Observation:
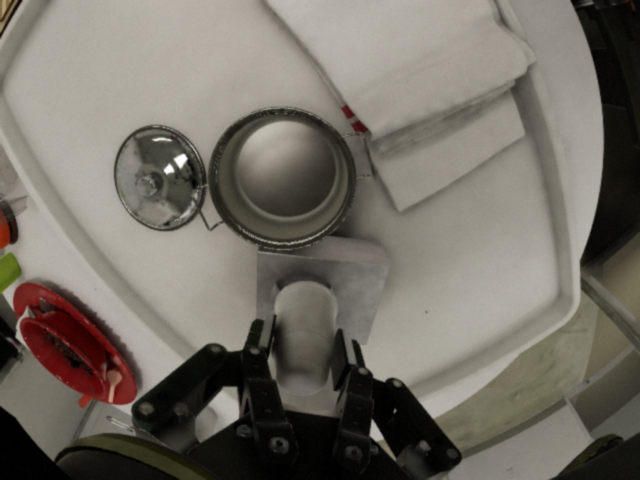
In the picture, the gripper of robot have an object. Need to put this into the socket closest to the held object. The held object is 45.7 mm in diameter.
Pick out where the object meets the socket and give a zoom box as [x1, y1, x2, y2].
[170, 200, 400, 430]
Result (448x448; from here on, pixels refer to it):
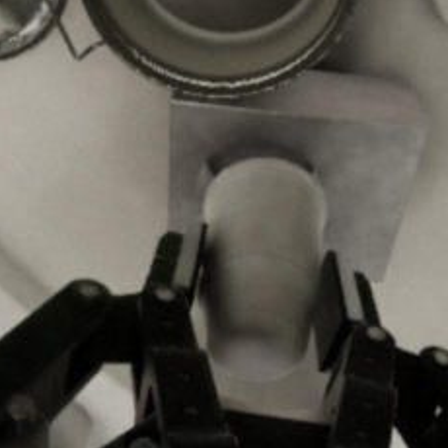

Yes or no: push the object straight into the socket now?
No. Tilt the object's tail end 4° away from the viewer, pivoting on its leading end. Shift the object 3.1 mm to the left and 4.6 mm away from the viewer. Then guide it straight in.

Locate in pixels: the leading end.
(265,209)

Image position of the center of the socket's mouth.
(258,191)

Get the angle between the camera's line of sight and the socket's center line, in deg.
38

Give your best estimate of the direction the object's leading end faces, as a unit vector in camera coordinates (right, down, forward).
[-0.01, -0.38, 0.92]

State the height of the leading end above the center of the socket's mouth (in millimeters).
16.5

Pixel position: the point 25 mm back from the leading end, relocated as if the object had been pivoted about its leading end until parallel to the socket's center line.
(262,255)

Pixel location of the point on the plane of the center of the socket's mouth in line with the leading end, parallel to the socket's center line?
(266,183)
